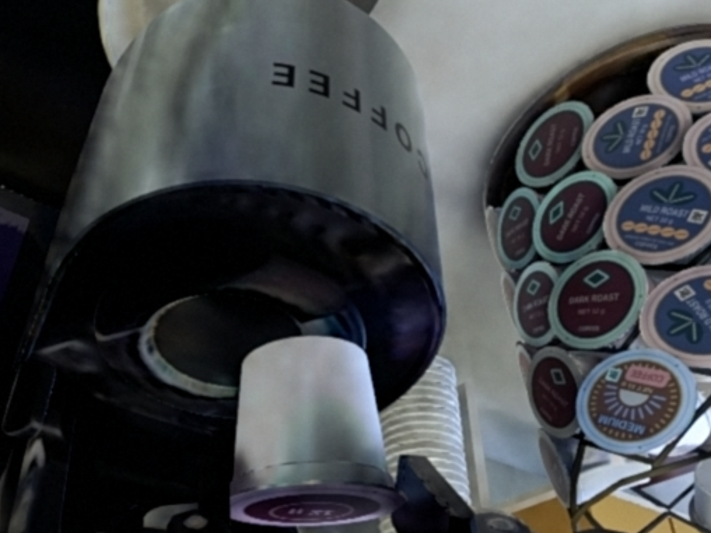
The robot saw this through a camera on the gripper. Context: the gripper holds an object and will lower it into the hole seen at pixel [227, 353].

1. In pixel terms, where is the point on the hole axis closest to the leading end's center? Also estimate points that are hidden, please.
(225, 372)
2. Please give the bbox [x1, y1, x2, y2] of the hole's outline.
[141, 295, 314, 399]
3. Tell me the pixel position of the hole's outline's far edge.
(228, 399)
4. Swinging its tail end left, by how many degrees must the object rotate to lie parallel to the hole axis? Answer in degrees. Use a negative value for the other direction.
5
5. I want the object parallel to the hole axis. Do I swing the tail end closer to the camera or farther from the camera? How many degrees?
closer, 9 degrees
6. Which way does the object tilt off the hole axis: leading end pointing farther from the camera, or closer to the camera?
closer
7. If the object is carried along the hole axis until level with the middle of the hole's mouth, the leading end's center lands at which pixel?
(304, 344)
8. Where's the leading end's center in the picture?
(303, 363)
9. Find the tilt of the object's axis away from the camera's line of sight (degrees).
64 degrees
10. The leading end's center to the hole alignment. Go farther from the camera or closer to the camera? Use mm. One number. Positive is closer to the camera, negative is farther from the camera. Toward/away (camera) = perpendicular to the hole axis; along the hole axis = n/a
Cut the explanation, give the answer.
-7
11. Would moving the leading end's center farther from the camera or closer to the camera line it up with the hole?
farther
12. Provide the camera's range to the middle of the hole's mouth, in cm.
19.3 cm
